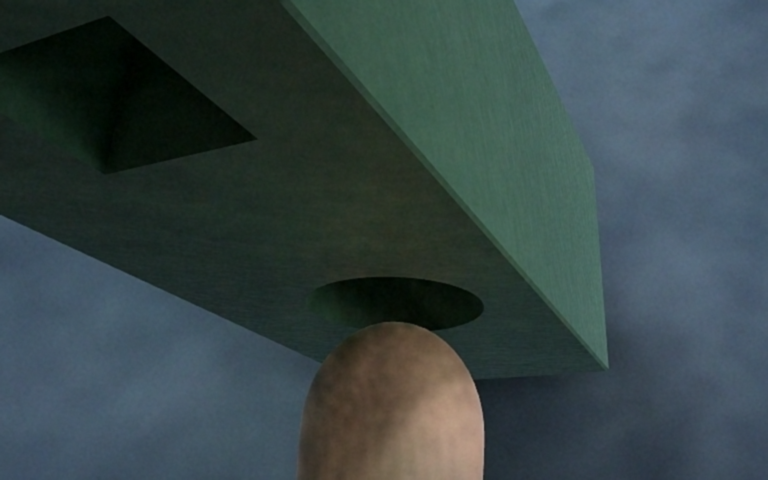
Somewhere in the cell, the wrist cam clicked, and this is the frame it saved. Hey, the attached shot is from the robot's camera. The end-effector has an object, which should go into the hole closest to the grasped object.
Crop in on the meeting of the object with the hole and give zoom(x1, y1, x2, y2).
zoom(200, 100, 580, 480)
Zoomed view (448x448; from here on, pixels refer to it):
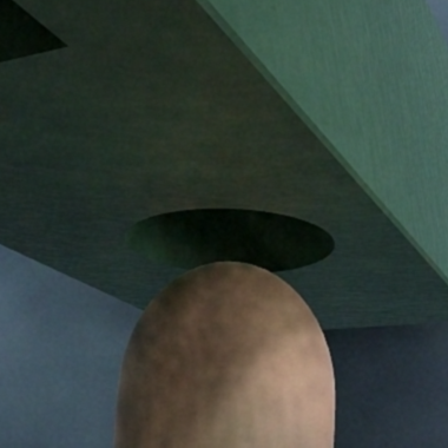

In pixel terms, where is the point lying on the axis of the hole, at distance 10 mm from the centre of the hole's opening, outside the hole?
(227, 307)

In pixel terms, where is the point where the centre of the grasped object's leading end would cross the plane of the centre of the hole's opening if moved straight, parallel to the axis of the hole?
(234, 237)

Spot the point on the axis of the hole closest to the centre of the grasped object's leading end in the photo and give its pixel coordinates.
(228, 269)

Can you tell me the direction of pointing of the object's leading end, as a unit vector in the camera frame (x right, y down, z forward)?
[0.06, -0.94, 0.33]

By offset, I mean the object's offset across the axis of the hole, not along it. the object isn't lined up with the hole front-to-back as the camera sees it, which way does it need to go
back, away from the camera

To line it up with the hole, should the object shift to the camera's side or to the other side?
the other side

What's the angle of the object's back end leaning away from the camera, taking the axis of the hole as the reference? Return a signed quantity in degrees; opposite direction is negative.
4

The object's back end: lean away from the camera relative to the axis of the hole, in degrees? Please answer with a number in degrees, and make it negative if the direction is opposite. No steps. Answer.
4

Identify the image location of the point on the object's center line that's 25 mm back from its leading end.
(223, 435)

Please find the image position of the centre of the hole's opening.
(229, 244)

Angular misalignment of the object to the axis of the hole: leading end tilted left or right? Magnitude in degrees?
right, 1°

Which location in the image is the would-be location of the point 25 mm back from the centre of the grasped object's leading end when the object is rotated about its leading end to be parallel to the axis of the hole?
(227, 434)

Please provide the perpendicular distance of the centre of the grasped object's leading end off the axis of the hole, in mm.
3 mm
